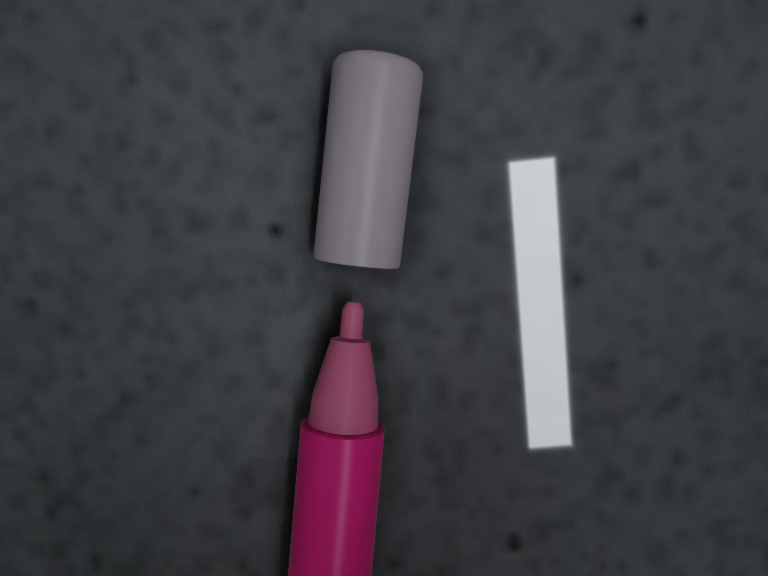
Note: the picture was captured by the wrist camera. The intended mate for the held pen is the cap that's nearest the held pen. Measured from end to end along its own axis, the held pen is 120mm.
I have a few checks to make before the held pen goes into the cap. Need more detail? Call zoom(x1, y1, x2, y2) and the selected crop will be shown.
zoom(200, 170, 470, 440)
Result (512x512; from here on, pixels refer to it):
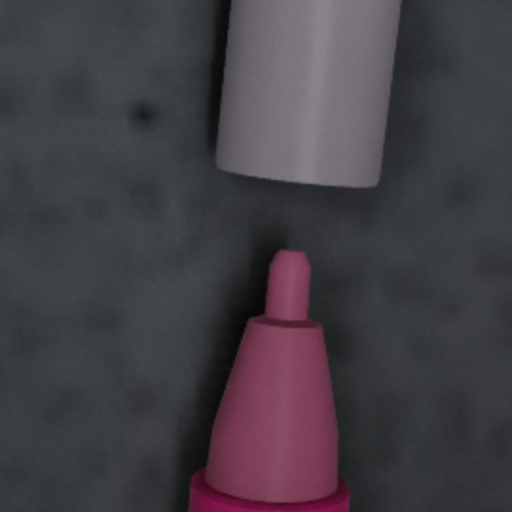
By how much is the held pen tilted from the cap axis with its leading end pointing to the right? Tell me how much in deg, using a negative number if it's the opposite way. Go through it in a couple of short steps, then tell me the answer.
Leading end at (291, 251)
20 mm back along its center line: (274, 454)
If it were straight, that would be at (269, 447)
The difference has a component of 4.9 px to the right
At about 10.12 px/mm, that's 4.9 / 10.12 = 0.5 mm
Its back end leans asin(0.5 / 20) = 1° that way, so its leading end points to the left
=> -1
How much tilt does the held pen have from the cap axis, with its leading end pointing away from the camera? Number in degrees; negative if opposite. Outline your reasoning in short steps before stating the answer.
Leading end at (291, 251)
20 mm back along its center line: (274, 454)
If it were straight, that would be at (269, 447)
The difference has a component of 6.9 px nearer to the camera
At about 3.73 px/mm, that's 6.9 / 3.73 = 1.8 mm
Its back end leans asin(1.8 / 20) = 5° that way, so its leading end points further from the camera
=> 5
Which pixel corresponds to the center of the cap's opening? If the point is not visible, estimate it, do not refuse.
(297, 175)
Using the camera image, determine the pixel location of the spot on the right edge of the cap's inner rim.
(369, 183)
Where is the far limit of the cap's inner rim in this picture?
(297, 170)
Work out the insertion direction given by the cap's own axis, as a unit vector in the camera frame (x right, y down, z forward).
[0.12, -0.99, -0.12]
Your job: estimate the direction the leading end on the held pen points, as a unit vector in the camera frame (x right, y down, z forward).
[0.09, -1.00, -0.03]
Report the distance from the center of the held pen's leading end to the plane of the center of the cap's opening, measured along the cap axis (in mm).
7.2 mm
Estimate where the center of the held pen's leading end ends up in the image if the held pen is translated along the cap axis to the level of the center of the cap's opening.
(299, 177)
